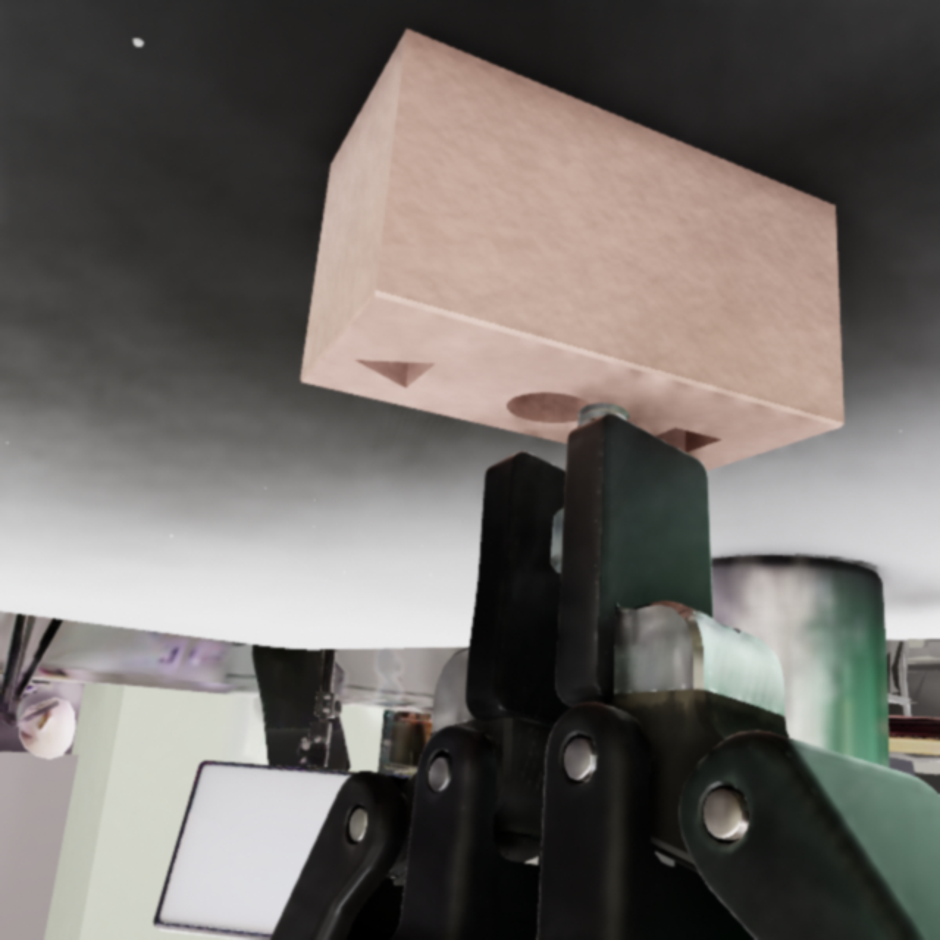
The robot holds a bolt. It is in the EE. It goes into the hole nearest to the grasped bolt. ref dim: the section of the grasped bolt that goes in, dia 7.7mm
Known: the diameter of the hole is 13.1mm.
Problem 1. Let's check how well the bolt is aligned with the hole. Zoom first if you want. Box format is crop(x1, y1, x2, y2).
crop(450, 270, 750, 570)
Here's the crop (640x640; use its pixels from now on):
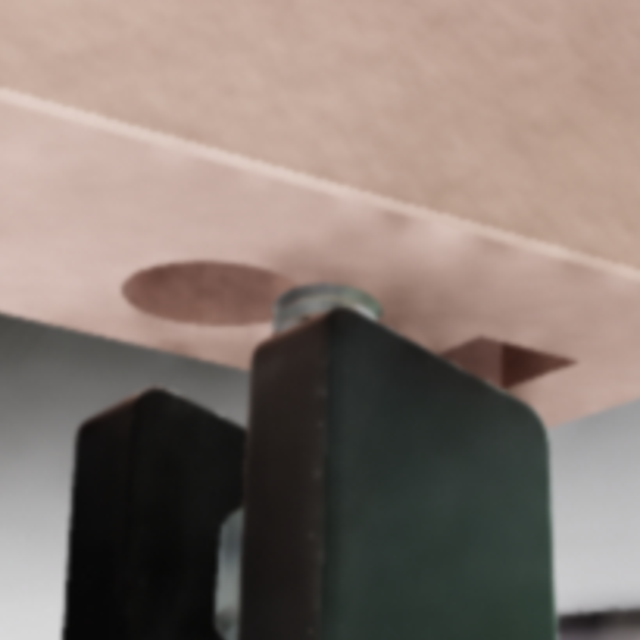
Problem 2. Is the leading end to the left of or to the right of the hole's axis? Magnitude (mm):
8.1 mm right
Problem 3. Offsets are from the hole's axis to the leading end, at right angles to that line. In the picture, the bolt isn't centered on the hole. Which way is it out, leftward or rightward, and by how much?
Rightward, 8.1 mm
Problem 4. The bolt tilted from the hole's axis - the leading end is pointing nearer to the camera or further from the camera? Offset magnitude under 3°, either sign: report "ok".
further
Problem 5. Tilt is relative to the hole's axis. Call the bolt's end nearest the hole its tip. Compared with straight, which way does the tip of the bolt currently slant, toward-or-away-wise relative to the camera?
Away from the camera
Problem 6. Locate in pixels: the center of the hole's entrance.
x=213, y=295
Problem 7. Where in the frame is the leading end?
x=327, y=311
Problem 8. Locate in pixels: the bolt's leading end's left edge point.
x=272, y=308
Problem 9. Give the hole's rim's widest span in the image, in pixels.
185
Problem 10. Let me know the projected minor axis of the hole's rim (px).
65
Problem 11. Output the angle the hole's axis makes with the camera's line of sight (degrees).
70
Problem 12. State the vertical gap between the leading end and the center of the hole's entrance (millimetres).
0.7
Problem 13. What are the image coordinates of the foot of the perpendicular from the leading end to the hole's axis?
x=212, y=304
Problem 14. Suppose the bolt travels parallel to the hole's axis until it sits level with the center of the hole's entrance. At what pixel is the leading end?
x=327, y=302
